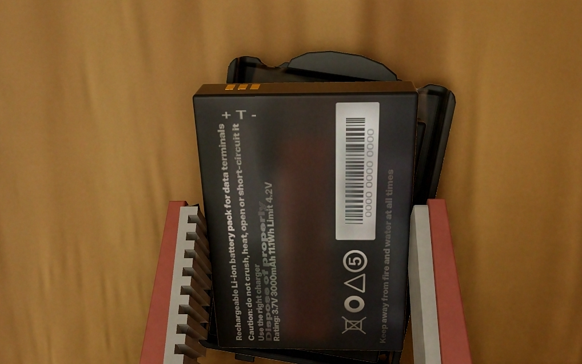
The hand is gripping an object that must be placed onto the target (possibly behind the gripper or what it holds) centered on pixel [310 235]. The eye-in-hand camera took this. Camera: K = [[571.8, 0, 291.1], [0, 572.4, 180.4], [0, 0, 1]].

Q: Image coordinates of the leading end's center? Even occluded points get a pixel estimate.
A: (308, 215)
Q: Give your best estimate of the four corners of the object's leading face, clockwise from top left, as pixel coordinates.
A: (201, 83), (413, 80), (399, 326), (224, 323)
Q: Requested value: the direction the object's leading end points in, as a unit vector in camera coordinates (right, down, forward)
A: [0.07, -0.41, 0.91]
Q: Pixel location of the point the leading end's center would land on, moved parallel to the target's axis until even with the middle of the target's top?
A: (310, 208)
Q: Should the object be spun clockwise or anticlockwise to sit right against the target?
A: clockwise
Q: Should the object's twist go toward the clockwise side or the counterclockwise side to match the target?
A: clockwise
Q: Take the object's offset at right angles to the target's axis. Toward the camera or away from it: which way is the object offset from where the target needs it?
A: Toward
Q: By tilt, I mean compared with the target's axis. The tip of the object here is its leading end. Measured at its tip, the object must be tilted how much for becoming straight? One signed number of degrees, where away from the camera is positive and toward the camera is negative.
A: +10°
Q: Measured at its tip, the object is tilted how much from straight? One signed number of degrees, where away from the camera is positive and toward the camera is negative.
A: -10°
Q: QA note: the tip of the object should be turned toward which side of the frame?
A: Right
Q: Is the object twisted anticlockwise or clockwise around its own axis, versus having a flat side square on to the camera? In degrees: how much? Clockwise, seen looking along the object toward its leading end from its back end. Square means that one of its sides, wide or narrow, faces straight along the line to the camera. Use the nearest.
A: anticlockwise, 5°
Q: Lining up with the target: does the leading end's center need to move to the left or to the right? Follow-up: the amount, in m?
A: right, 0.0014 m
